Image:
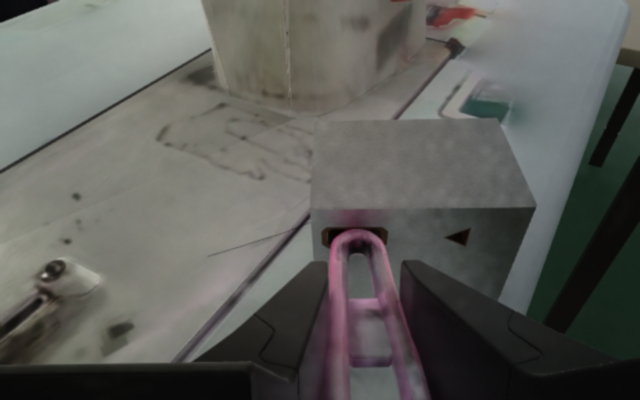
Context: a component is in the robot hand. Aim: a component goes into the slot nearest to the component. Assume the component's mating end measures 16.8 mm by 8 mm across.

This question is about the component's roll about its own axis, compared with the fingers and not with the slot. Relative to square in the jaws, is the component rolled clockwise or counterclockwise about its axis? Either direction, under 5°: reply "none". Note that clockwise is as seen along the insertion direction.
none
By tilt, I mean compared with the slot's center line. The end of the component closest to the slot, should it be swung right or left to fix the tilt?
It should be swung right.
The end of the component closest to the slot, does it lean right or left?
It leans left.
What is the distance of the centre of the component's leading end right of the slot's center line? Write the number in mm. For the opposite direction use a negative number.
0.4
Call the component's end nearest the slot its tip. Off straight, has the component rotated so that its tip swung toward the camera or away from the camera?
Away from the camera
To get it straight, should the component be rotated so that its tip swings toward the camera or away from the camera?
Toward the camera
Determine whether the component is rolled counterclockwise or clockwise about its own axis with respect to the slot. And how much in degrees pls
0.1° clockwise
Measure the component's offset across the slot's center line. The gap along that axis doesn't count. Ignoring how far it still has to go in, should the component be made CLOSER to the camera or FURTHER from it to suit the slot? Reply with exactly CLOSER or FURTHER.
FURTHER
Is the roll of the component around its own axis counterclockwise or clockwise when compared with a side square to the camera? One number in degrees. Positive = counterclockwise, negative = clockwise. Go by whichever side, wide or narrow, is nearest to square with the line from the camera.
-6.4
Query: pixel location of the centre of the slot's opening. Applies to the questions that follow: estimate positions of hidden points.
[354, 238]
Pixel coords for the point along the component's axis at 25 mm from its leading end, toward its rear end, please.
[361, 282]
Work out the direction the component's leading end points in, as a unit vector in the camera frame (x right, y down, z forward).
[0.01, -0.41, 0.91]
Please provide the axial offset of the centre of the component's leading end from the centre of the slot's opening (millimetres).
1.3
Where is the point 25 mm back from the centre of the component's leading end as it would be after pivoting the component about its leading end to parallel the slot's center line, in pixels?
[358, 305]
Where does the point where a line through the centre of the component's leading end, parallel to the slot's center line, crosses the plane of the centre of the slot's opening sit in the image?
[355, 234]
